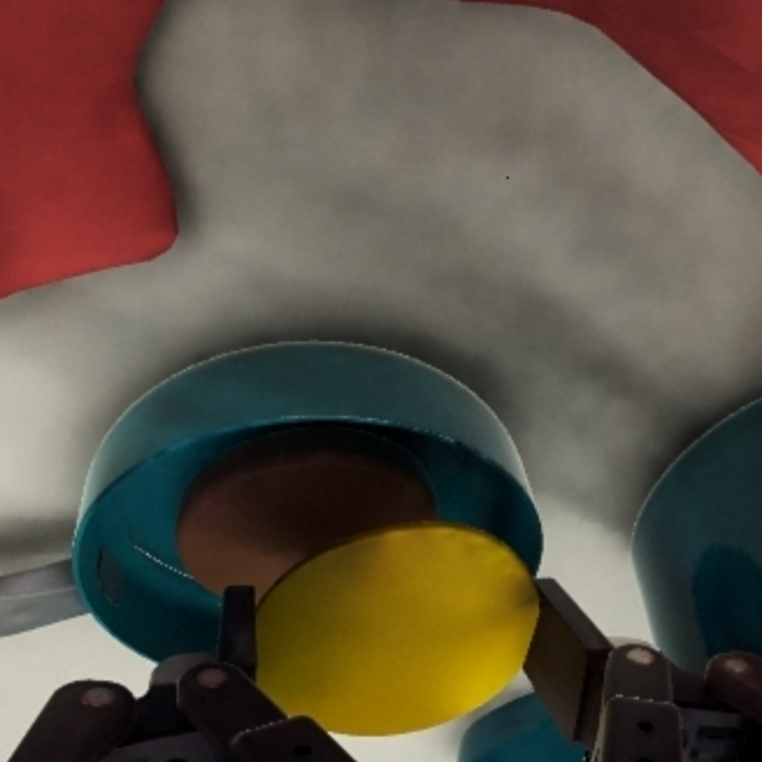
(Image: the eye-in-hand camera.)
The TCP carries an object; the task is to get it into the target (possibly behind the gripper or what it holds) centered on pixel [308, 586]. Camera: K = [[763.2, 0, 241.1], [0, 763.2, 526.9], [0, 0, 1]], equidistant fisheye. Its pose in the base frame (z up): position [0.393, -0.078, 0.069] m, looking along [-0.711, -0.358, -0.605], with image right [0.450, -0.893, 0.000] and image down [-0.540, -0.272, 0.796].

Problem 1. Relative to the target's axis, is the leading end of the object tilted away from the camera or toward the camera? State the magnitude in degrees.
Away, 15°
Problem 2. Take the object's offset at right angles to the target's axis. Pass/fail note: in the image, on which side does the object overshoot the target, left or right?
Right
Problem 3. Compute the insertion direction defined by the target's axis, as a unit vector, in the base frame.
[0.00, 0.00, -1.00]
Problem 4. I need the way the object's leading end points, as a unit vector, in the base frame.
[-0.23, -0.12, -0.97]
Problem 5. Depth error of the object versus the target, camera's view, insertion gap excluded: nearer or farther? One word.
nearer
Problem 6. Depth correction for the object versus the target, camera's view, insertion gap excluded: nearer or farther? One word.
farther
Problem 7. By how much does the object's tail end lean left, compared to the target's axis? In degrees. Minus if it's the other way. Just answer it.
-2
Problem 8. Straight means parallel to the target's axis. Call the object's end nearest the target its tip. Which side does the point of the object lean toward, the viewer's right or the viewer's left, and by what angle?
The viewer's left, 2°
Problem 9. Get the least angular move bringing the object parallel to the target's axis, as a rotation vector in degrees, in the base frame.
[7, -13, 0]
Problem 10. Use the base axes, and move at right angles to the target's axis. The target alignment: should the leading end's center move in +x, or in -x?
-x
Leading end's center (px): (395, 638)
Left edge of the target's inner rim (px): (88, 605)
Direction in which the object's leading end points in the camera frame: [0.00, -0.61, 0.79]
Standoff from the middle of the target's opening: 18.4 mm
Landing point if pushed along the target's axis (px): (386, 569)
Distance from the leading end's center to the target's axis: 19.1 mm
